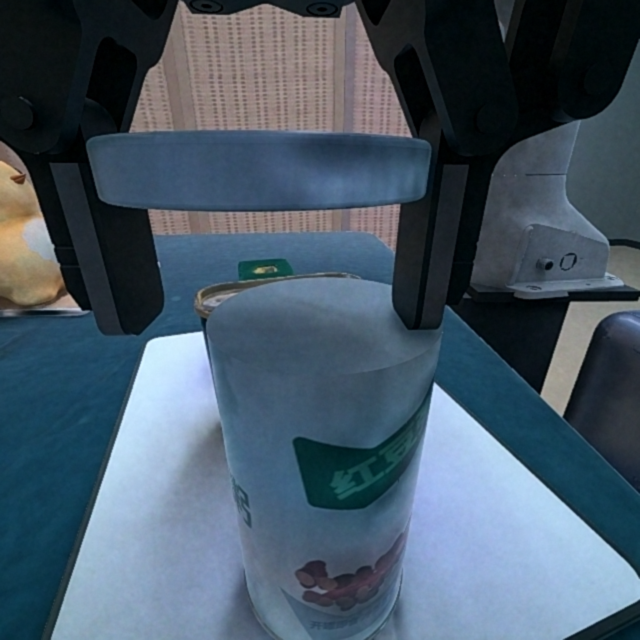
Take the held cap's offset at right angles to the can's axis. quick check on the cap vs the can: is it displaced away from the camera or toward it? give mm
toward the camera, 7.3 mm
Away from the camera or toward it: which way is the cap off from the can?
toward
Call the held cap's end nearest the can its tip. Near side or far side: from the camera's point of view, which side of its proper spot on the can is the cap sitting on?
Near side
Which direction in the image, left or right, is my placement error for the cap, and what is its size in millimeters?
Left, 12.1 mm
